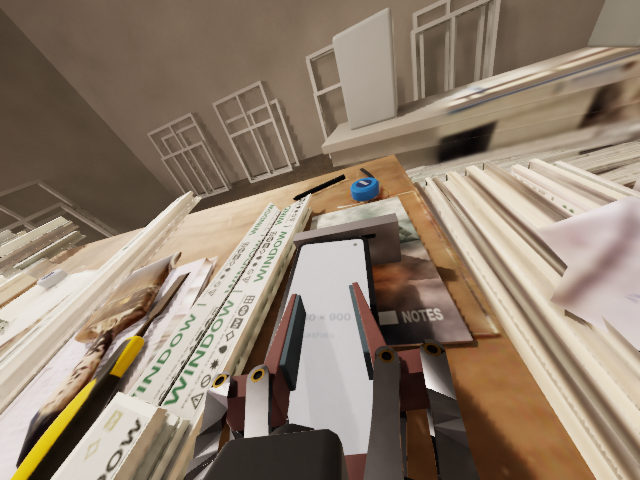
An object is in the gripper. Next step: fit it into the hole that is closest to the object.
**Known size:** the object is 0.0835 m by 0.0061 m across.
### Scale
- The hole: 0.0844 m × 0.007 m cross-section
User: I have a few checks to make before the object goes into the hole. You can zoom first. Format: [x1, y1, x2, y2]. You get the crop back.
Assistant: [230, 150, 560, 480]
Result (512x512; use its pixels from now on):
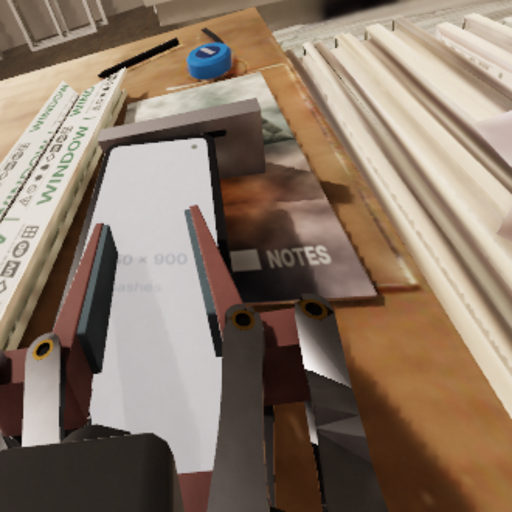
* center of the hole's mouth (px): (173, 141)
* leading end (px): (158, 140)
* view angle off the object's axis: 40 deg
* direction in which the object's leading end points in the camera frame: [0.11, -0.63, 0.77]
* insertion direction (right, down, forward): [0.09, -0.66, 0.74]
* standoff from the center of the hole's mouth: 5.7 mm
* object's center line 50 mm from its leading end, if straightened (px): (155, 191)
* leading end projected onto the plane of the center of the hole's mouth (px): (158, 135)
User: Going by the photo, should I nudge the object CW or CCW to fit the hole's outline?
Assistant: Nudge it 5° CCW.
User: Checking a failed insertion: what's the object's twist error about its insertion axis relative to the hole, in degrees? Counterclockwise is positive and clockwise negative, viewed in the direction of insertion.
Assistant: -5°
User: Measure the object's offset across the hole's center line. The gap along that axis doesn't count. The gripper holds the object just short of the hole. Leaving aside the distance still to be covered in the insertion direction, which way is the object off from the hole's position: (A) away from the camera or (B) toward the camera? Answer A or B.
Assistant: B
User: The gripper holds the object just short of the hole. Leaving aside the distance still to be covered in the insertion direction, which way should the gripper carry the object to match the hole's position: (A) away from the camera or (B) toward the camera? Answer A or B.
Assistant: A
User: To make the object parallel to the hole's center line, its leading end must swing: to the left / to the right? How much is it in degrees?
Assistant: left, 1 deg
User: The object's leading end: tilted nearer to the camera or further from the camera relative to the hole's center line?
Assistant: further
